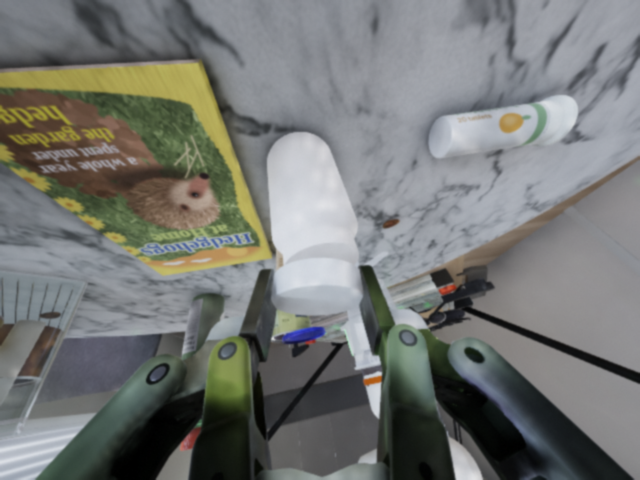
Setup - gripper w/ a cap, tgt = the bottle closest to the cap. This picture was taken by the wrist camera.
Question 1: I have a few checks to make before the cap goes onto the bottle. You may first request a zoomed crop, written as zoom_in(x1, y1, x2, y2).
zoom_in(240, 170, 390, 320)
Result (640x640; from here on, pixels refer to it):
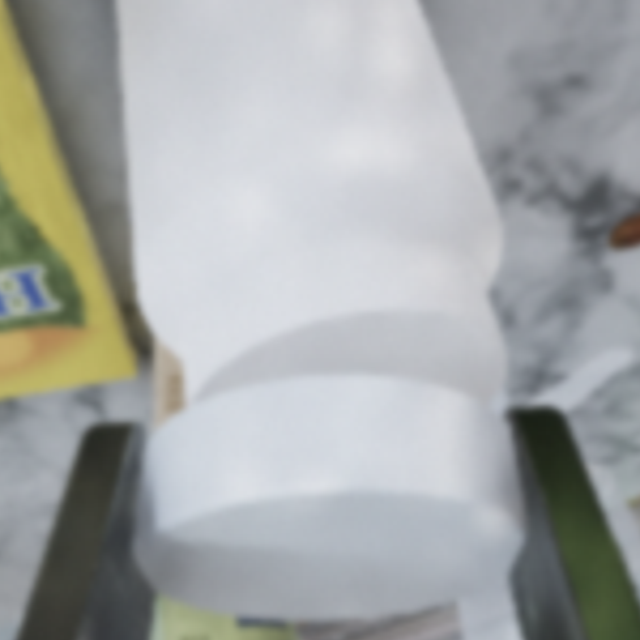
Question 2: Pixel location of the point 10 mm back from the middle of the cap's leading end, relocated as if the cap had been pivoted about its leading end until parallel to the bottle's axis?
(345, 542)
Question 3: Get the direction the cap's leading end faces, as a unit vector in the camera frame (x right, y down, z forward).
[-0.05, -0.82, 0.57]
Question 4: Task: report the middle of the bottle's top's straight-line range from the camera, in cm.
11.3 cm
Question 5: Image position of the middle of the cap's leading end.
(330, 467)
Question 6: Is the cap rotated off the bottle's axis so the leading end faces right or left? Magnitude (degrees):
8.0° right
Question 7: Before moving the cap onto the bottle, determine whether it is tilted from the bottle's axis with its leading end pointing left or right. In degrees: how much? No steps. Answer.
8.0° right
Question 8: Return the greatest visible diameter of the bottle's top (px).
326
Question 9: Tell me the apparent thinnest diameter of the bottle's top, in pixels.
154
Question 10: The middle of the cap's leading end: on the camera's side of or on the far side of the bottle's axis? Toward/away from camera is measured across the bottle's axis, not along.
Far side
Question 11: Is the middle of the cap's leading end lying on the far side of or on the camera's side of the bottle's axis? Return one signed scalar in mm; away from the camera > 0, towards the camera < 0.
4.0
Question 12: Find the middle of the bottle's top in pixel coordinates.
(351, 403)
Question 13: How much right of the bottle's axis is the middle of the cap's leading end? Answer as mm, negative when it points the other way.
-4.2
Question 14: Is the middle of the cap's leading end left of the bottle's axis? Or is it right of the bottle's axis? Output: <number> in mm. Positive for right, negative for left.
-4.2
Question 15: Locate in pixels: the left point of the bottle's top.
(191, 437)
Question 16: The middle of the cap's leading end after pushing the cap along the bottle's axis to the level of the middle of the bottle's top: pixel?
(322, 424)
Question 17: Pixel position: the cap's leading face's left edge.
(148, 482)
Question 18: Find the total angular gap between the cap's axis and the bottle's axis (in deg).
8.0
